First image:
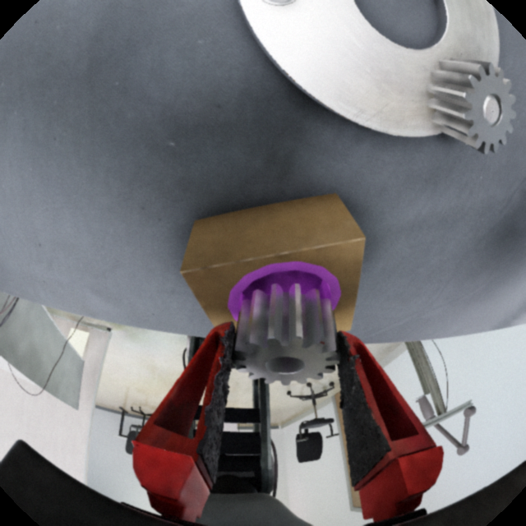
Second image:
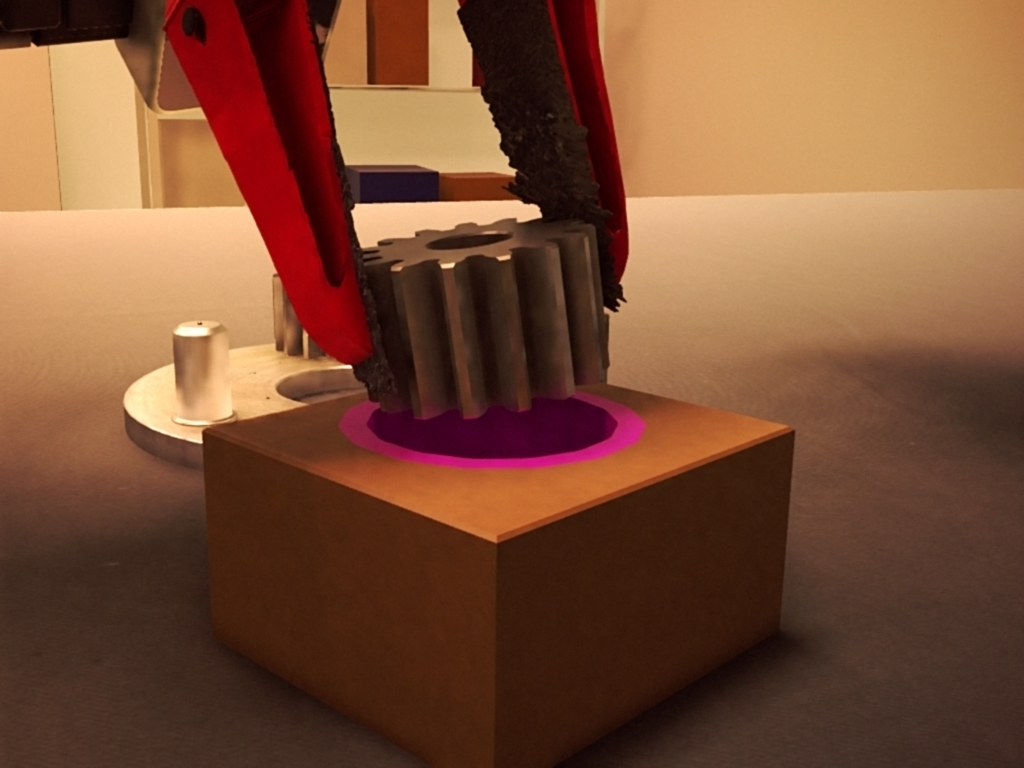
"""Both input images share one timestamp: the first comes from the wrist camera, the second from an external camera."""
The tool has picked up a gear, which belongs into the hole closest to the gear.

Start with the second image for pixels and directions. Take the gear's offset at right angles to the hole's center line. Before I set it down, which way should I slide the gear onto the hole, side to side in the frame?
Right
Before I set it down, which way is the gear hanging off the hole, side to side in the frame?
Left
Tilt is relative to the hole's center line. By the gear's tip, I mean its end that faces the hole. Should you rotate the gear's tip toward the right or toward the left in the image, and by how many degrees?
Toward the left, 8.1°
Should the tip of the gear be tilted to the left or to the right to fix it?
The tip should be tilted to the left.
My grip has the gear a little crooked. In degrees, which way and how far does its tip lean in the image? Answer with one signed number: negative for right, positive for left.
-8.1°
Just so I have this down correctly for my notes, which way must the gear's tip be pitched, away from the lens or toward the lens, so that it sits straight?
Toward
